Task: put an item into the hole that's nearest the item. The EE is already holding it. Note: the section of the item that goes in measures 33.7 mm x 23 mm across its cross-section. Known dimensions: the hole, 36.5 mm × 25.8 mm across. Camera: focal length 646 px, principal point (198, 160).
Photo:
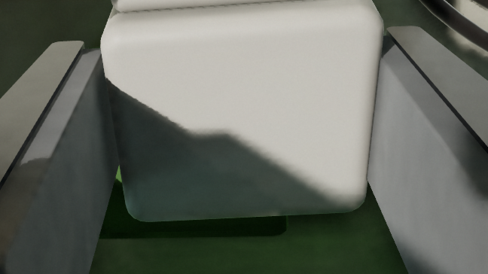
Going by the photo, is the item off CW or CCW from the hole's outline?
It's off 4° CCW.
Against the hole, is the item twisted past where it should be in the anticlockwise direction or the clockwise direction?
anticlockwise
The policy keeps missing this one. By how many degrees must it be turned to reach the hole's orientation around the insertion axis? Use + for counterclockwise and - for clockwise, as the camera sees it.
-4°
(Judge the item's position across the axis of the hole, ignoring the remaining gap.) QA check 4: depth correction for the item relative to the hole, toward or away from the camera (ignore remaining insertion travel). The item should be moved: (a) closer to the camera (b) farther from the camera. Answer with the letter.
b
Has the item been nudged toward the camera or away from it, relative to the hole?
Toward it
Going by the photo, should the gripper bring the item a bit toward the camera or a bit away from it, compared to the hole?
A bit away from the camera, 3.2 mm.
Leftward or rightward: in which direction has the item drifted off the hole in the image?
Rightward
